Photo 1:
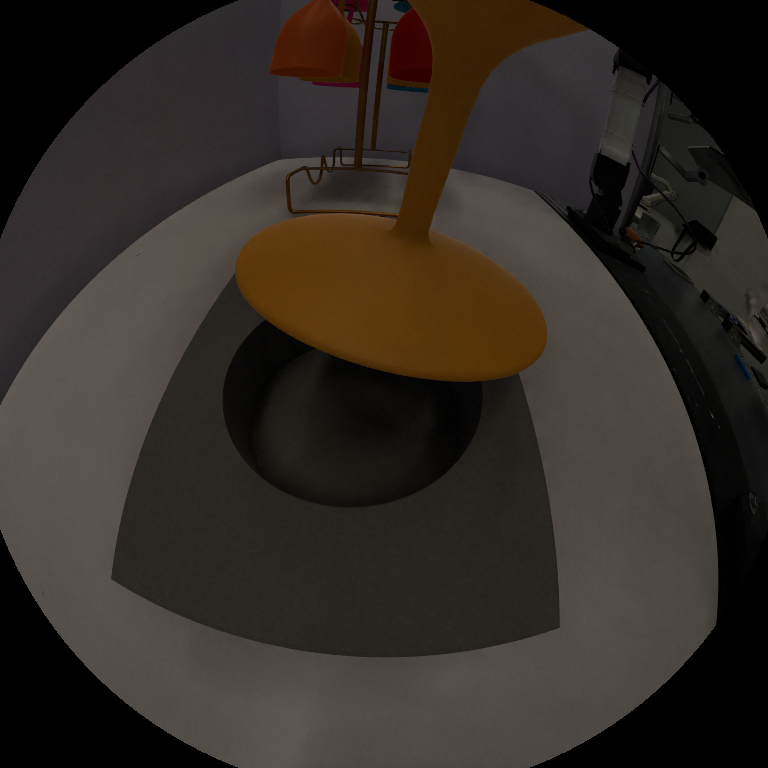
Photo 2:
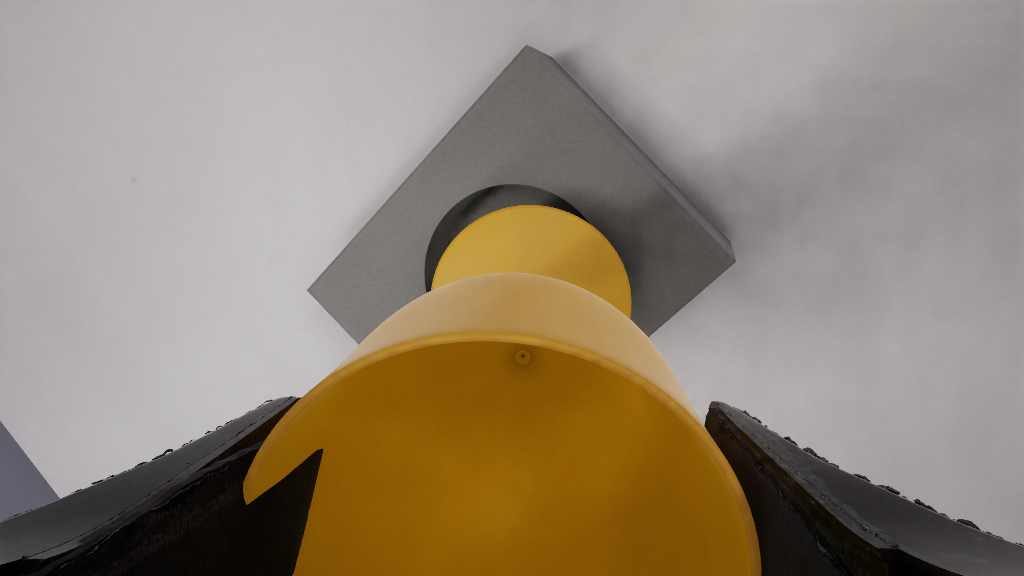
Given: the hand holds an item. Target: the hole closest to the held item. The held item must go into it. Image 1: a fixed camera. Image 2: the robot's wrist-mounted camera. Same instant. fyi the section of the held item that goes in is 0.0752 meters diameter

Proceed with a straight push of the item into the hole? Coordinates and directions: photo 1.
No. Tilt the item's back end 8° to the left and 6° nearer to the camera, pivoting on its leading end. Move the item 11.7 mm to the left and 7.8 mm nearer to the camera. Then slide it straight in.

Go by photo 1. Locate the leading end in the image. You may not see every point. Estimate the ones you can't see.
(401, 265)

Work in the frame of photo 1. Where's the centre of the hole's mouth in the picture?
(351, 369)

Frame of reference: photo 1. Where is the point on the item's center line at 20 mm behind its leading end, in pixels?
(424, 186)

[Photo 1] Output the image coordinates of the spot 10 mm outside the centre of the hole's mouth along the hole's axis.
(350, 346)

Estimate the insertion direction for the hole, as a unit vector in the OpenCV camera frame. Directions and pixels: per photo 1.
[-0.07, 0.59, 0.81]

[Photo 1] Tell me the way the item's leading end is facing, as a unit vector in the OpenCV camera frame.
[-0.21, 0.66, 0.72]

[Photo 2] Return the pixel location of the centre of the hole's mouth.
(514, 279)

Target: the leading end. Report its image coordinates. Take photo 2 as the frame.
(530, 304)

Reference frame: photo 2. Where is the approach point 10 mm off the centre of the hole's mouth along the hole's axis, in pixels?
(508, 284)

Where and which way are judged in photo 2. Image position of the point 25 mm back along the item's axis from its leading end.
(527, 323)

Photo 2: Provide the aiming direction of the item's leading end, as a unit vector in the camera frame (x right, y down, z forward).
[0.06, -0.24, 0.97]

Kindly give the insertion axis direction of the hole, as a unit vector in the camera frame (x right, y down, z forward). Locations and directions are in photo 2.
[0.24, -0.21, 0.95]

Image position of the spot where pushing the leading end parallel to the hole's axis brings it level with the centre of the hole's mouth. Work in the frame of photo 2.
(546, 287)

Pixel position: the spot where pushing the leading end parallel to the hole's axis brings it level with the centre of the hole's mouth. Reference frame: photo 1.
(390, 352)
